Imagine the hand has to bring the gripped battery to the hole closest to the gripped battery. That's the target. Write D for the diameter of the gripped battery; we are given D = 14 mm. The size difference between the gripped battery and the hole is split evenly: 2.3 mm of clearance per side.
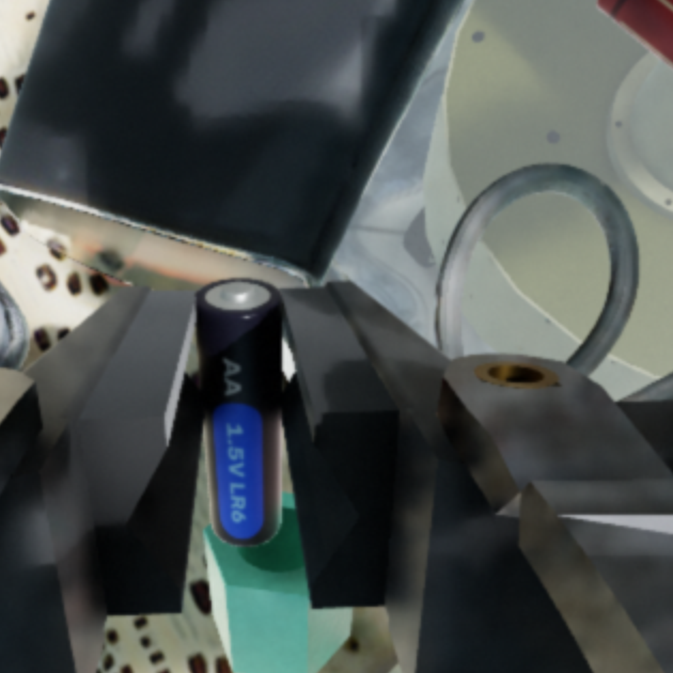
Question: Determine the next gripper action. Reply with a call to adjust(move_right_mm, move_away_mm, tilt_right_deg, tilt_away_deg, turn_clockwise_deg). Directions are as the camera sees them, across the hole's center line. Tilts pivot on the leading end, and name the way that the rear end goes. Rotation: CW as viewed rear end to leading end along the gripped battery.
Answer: adjust(6.6, 2.0, -1, -1, 0)
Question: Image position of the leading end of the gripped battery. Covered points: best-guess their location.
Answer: (246, 523)
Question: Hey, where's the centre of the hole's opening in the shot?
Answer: (279, 537)
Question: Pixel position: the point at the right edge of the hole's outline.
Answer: (323, 536)
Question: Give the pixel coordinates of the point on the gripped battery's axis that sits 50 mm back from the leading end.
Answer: (237, 288)
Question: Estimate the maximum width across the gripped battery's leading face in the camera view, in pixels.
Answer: 70 px
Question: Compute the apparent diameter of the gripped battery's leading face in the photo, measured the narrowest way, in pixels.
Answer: 49 px
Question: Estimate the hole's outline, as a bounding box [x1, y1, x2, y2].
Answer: [234, 507, 323, 572]
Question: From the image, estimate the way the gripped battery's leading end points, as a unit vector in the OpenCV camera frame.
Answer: [0.01, 0.79, 0.61]
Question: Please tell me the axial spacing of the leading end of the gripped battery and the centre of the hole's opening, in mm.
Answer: 6.6 mm
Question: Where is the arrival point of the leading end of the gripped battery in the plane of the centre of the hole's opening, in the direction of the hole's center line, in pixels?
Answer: (247, 546)
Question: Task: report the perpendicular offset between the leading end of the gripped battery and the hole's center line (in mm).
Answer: 6.9 mm
